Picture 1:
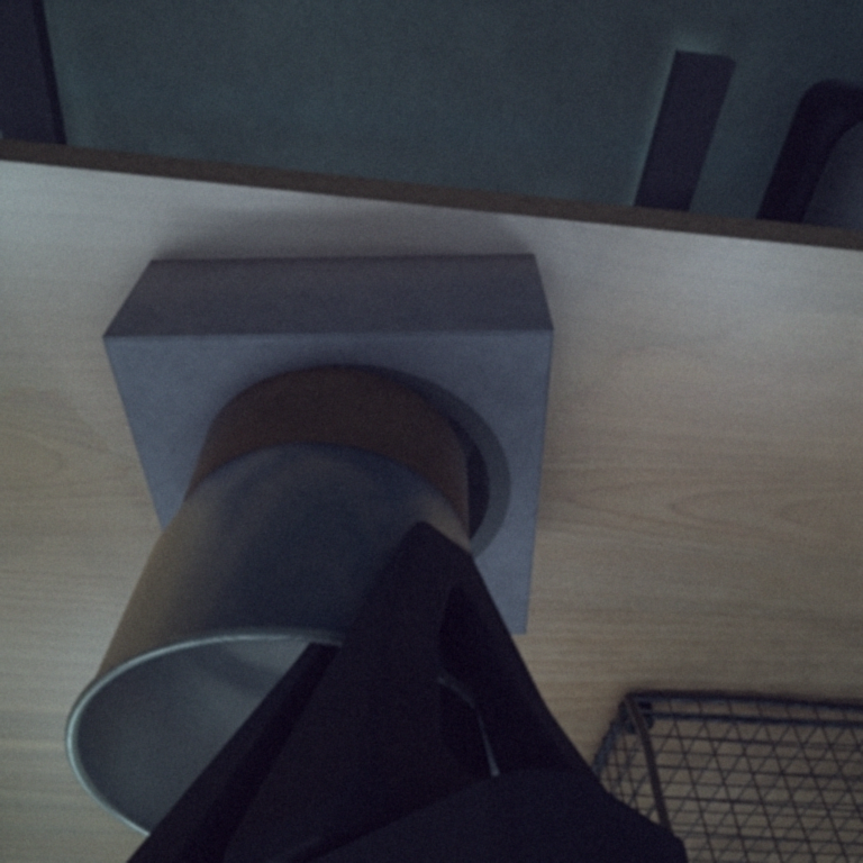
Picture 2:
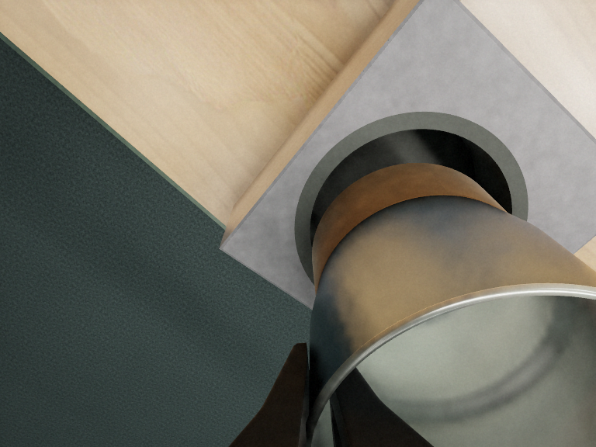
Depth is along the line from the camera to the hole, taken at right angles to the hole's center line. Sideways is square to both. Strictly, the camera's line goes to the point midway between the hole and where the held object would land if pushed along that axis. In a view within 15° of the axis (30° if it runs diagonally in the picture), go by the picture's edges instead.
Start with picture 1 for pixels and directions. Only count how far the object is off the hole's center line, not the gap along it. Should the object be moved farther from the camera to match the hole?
Yes

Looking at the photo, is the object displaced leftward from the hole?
Yes
